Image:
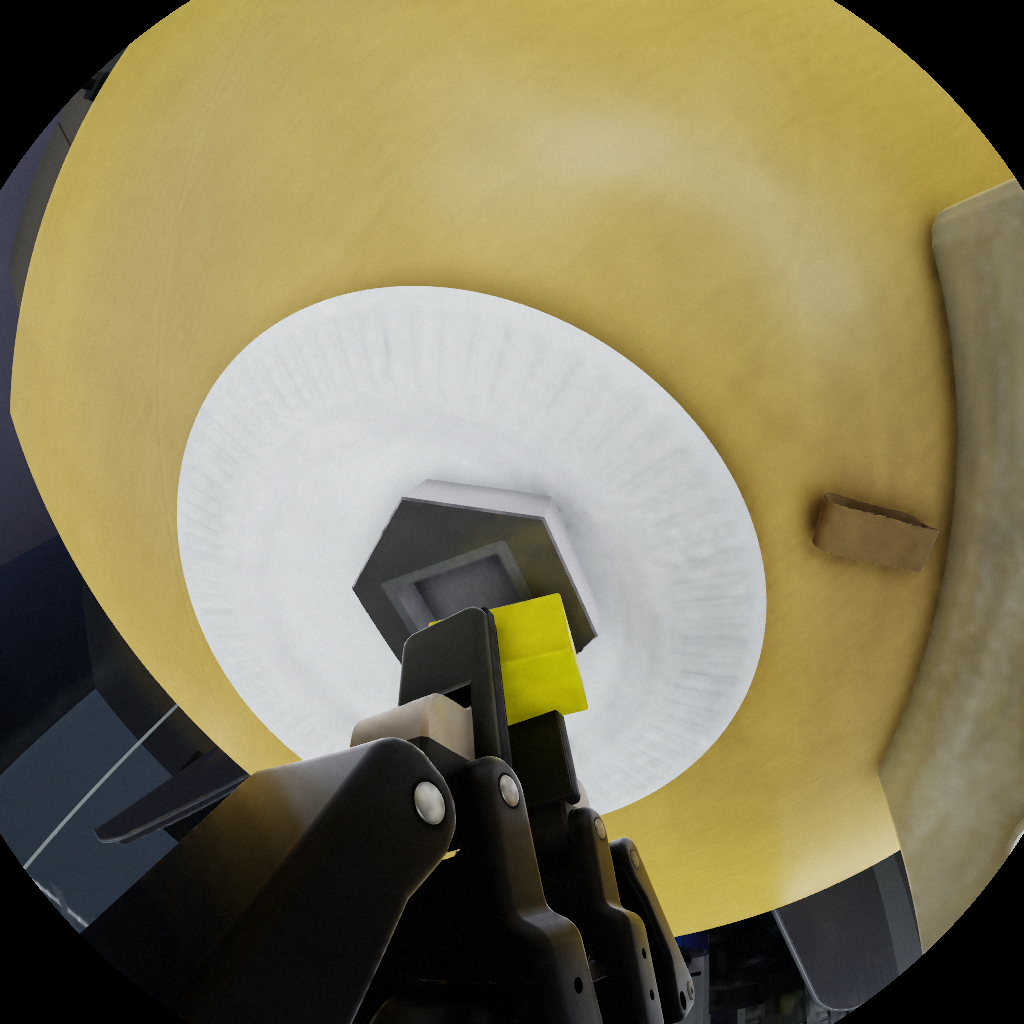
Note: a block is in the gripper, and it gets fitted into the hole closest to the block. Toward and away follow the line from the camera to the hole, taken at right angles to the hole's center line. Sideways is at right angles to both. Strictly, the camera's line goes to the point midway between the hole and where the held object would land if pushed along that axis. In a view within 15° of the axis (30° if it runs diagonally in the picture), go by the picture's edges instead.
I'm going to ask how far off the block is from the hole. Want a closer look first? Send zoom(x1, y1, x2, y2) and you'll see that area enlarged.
zoom(230, 410, 720, 900)
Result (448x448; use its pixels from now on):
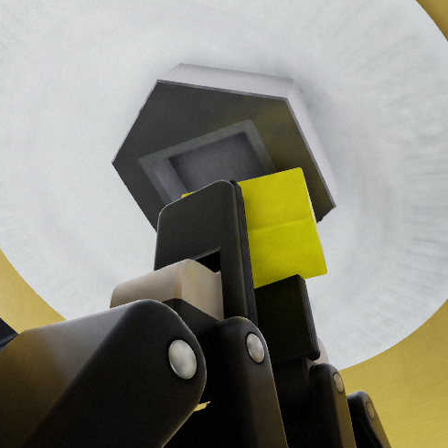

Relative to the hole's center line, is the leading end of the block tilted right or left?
Left

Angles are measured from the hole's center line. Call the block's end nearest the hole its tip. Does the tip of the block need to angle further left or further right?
Further right

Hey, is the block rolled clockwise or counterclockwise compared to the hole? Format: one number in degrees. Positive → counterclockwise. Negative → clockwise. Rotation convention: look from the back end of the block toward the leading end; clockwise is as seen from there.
-11

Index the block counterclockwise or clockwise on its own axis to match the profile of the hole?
Counterclockwise

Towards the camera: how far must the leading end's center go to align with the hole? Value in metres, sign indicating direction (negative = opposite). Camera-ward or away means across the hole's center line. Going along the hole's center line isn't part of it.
-0.0057

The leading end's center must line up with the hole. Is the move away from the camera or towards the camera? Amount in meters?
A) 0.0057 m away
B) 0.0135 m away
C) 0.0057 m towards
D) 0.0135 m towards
A

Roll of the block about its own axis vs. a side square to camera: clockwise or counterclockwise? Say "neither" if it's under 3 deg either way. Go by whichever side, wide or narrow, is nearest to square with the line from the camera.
Counterclockwise

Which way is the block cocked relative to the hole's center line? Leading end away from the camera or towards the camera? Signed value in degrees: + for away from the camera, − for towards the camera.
-6

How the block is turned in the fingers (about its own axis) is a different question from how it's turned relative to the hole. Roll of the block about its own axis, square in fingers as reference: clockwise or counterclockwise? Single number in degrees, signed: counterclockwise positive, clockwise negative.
-15
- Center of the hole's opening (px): (215, 187)
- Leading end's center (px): (253, 212)
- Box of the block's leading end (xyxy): [180, 165, 317, 248]
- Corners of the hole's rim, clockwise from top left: (149, 163), (244, 130), (285, 209), (192, 232)
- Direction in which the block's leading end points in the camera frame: [-0.06, -0.52, 0.85]
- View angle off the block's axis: 49 deg
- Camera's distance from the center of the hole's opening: 11.9 cm
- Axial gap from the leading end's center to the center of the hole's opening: 0.0107 m
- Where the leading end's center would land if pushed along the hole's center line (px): (260, 190)
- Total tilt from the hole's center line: 19 deg
